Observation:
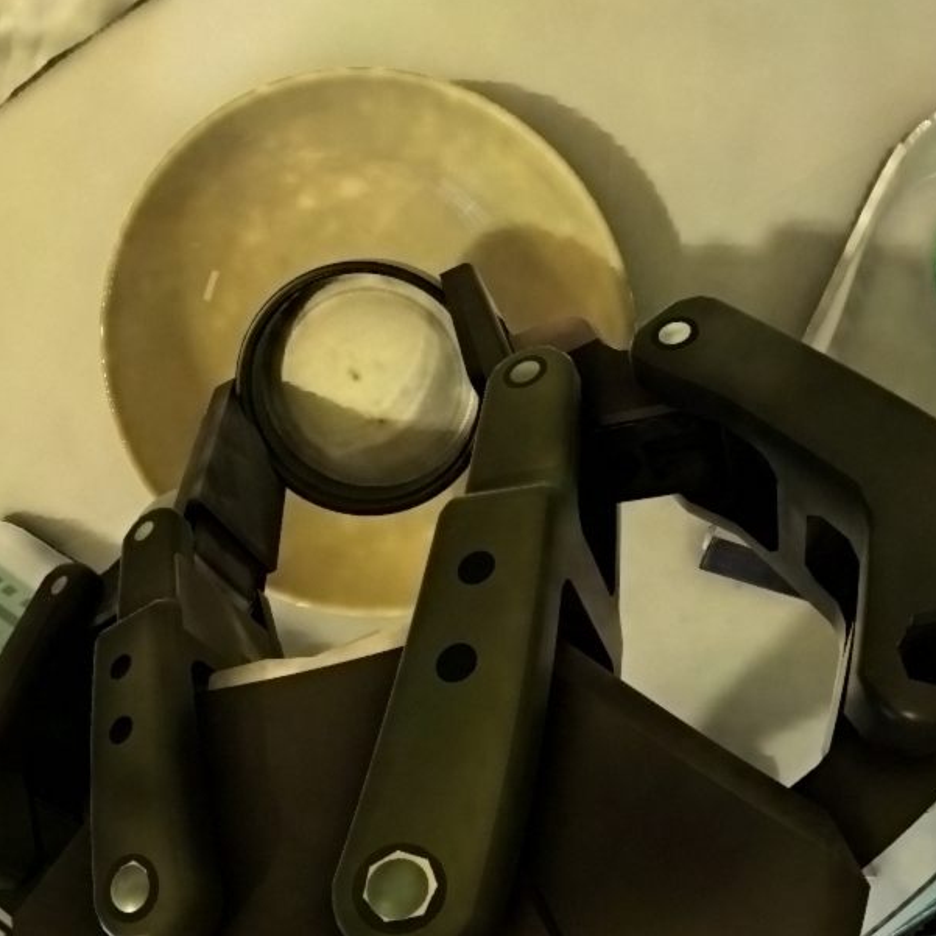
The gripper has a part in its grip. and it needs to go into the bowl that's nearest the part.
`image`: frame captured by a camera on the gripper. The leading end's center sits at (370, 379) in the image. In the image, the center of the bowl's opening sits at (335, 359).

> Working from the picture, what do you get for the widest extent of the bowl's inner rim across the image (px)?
539

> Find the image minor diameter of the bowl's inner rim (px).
513

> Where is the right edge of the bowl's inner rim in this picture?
(627, 369)

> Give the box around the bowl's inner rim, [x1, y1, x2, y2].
[105, 77, 625, 609]

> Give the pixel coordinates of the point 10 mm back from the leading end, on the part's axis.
(360, 392)

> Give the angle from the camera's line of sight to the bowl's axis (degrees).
19

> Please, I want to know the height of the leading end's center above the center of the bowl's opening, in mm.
20.2

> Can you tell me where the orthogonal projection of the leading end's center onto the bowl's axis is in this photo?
(308, 374)

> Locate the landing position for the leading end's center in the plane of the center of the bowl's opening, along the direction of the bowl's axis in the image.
(389, 363)

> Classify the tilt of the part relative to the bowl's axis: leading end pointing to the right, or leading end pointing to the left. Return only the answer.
left

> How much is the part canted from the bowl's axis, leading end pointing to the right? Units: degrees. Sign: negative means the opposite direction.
-3

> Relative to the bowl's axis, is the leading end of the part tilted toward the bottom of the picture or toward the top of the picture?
up

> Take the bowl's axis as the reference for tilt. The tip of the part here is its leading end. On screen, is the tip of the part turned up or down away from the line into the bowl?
up

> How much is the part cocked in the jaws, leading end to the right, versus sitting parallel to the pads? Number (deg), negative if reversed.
+1
